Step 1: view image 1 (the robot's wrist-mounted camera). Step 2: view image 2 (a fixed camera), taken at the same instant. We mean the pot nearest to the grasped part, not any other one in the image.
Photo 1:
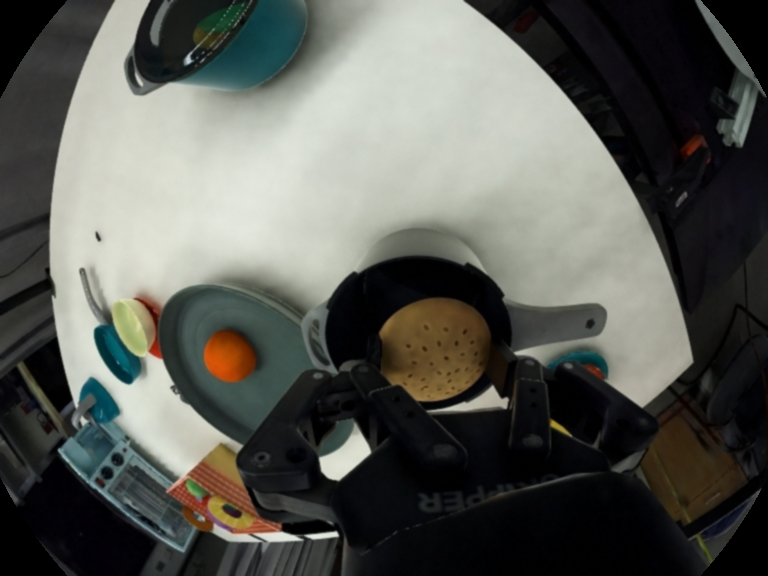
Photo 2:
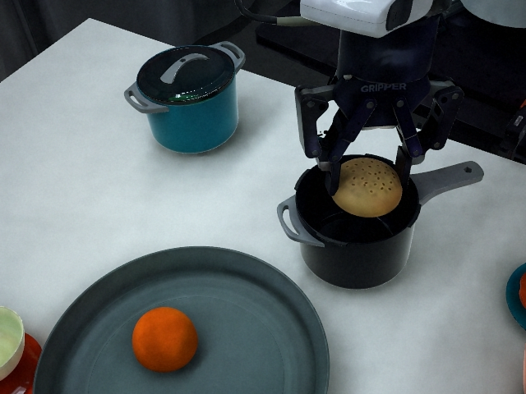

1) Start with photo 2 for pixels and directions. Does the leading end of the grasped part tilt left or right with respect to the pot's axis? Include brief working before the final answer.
Leading end at [365, 190]
20 mm back along its center line: [368, 175]
If it were straight, that would be at [366, 175]
The difference has a component of 2.1 px right
At about 1.12 px/mm, that's 2.1 / 1.12 = 1.9 mm
Its back end leans asin(1.9 / 20) = 5° that way, so its leading end points left
So: left
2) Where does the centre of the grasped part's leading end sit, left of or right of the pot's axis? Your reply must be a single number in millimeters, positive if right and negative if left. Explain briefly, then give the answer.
Leading end at [365, 190], pot at [356, 197]
Gap along the axis ≈ 4.0 mm
Pushed straight in, it lands at [365, 193]
Its miss has a component of 8.5 px right
Scale that way ≈ 1.09 px/mm
Offset = 8.5 / 1.09 = 7.8 mm
So: +7.8
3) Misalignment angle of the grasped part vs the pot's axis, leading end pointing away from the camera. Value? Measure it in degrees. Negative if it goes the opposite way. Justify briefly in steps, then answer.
Leading end at [365, 190]
20 mm back along its center line: [368, 175]
If it were straight, that would be at [366, 175]
The difference has a component of 0.4 px away from the camera
At about 0.79 px/mm, that's 0.4 / 0.79 = 0.5 mm
Its back end leans asin(0.5 / 20) = 1° that way, so its leading end points towards the camera
So: -1
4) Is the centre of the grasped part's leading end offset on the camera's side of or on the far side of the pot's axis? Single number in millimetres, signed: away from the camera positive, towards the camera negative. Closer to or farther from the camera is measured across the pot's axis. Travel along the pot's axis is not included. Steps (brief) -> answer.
Photo 2: leading end at [365, 190], pot at [356, 197]
Photo 1: leading end at [433, 348], pot at [417, 347]
Let g be the gap along the axis, d the offset away from photo 2's camera, and s the offset to the right in photo 2
s ≈ 7.8 mm
In photo 2 it looks 6.2 mm out along the axis: 0.68 g + 0.74 d - 0.01 s = 6.2
In photo 1 it looks 0.6 mm out along the axis: 0.59 g - 0.77 d + 0.25 s = 0.6
Solving: g = 4.0 mm, d = 4.8 mm
So: +4.8
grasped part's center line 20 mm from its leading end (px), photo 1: [437, 371]
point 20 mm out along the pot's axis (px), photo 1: [416, 368]
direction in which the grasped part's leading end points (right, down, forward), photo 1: [0.03, -0.42, 0.91]
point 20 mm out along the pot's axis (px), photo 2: [357, 182]
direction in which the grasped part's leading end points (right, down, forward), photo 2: [-0.03, 0.68, 0.73]
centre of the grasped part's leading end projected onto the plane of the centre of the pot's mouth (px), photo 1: [432, 344]
